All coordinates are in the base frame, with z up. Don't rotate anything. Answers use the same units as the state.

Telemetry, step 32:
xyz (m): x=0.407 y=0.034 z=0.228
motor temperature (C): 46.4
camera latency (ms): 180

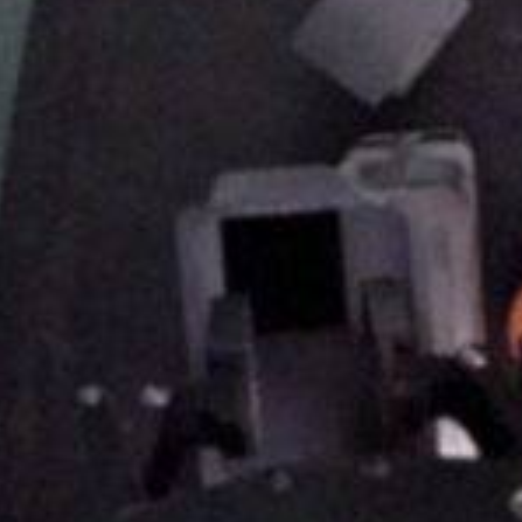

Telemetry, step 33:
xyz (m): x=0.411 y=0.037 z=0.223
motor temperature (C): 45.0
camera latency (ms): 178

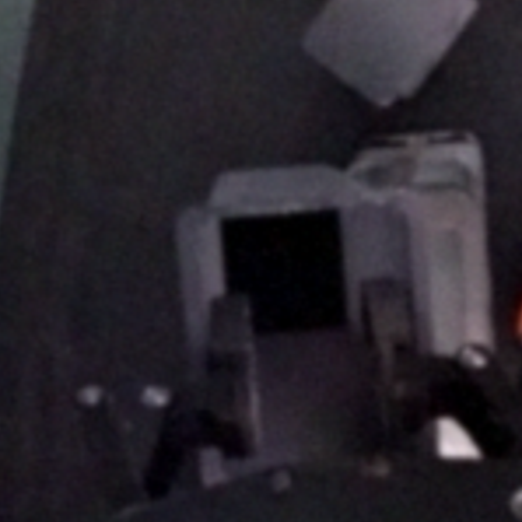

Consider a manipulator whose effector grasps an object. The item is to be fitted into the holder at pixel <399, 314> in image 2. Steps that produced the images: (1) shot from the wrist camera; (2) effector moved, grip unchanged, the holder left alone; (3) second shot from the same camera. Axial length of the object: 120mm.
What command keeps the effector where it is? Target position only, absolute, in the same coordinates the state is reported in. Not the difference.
x=0.411 y=0.037 z=0.223
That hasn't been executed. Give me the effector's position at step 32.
x=0.407 y=0.034 z=0.228
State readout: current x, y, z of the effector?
x=0.411 y=0.037 z=0.223
